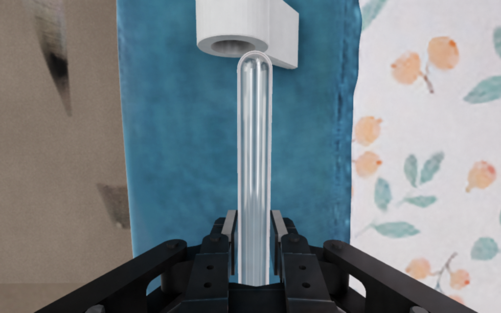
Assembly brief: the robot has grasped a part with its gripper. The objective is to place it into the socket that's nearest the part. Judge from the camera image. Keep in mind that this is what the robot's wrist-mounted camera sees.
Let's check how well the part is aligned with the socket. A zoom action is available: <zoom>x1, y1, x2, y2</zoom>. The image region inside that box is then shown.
<zoom>170, 0, 340, 170</zoom>
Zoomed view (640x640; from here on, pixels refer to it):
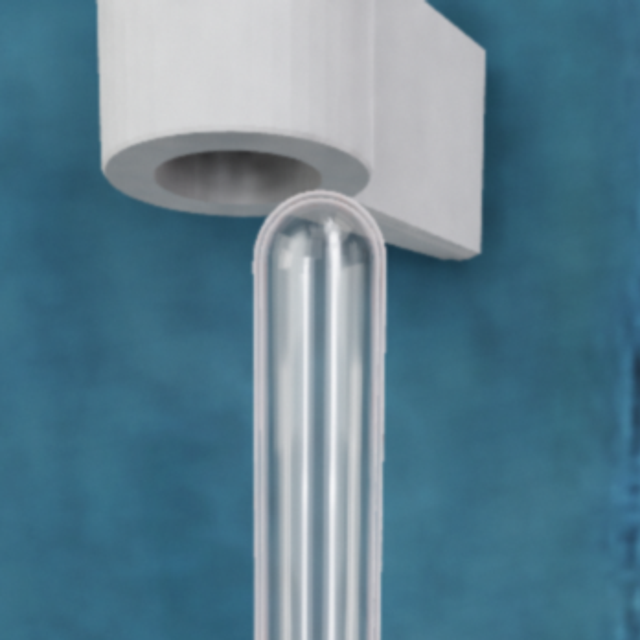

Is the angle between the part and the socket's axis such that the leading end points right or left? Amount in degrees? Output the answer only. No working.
0 deg

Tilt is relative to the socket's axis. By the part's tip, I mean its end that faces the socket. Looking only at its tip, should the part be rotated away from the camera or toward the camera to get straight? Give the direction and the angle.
Away from the camera, 2°

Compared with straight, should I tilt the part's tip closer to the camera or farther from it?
Farther from the camera.

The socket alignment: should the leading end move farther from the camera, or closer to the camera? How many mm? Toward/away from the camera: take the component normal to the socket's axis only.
closer, 1.1 mm

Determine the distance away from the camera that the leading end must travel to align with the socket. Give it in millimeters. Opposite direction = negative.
-1.1

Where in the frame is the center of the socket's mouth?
(238, 179)

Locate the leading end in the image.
(320, 193)

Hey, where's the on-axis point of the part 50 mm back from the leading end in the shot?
(318, 533)

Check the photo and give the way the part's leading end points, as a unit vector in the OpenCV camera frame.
[0.00, -0.99, -0.16]

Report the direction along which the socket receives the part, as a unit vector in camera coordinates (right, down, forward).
[0.00, -0.99, -0.13]

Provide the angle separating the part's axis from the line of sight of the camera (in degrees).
75 deg

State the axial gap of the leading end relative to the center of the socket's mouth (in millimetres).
1.4 mm

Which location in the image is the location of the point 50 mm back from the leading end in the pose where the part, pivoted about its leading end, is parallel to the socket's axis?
(319, 534)

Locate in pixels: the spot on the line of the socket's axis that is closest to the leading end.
(238, 190)

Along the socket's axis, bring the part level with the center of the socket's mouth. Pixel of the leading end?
(320, 183)
